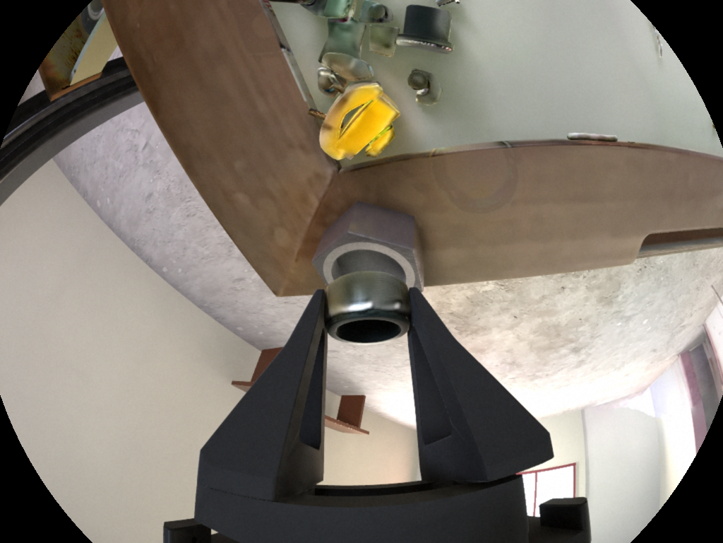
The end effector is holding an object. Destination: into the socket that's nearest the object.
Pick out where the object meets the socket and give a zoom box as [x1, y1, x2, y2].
[280, 160, 490, 370]
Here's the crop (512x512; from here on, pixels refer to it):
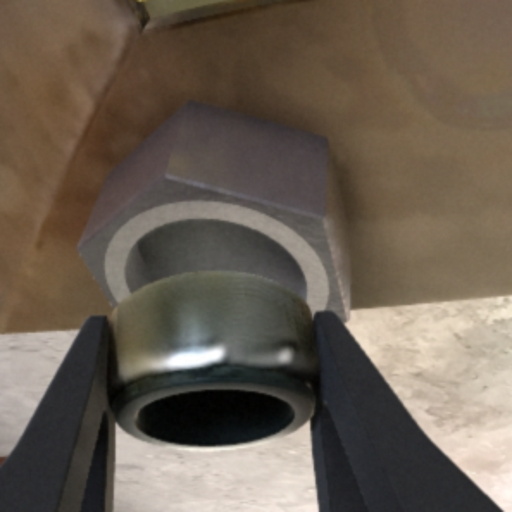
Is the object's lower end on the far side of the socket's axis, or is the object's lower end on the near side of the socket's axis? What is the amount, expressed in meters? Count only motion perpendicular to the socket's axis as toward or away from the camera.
near side, 0.0107 m
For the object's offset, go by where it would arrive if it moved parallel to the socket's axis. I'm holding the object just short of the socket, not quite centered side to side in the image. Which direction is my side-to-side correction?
Leftward.
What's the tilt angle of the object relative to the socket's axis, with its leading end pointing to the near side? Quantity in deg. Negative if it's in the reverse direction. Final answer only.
7
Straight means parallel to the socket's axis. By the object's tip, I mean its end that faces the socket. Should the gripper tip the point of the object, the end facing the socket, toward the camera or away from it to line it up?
Away from it
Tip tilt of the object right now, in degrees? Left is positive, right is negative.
+12°
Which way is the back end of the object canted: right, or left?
It's canted right.
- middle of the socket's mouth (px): x=214, y=287
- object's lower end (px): x=210, y=324
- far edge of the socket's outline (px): x=204, y=340
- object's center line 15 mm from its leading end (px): x=214, y=404
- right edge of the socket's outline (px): x=304, y=305
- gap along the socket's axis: 0.0178 m
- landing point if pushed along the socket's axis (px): x=224, y=252
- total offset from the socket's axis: 0.0108 m
